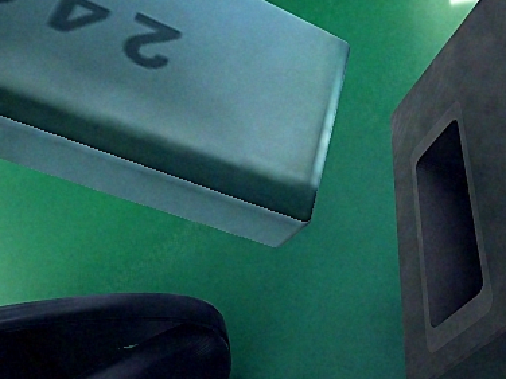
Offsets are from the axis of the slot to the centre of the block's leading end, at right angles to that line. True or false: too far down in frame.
False
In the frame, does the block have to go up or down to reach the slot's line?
It has to go down in the frame.
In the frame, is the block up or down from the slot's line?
It's up from the line in the frame.
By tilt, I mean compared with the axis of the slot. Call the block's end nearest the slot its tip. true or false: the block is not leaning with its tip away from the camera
true
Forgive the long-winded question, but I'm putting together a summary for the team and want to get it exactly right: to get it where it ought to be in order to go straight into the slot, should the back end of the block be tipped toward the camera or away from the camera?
Toward
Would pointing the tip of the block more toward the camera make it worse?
Yes
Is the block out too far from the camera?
Yes
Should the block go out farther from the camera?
No
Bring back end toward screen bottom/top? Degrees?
Toward screen bottom, 3.5°
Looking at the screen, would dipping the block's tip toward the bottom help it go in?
No
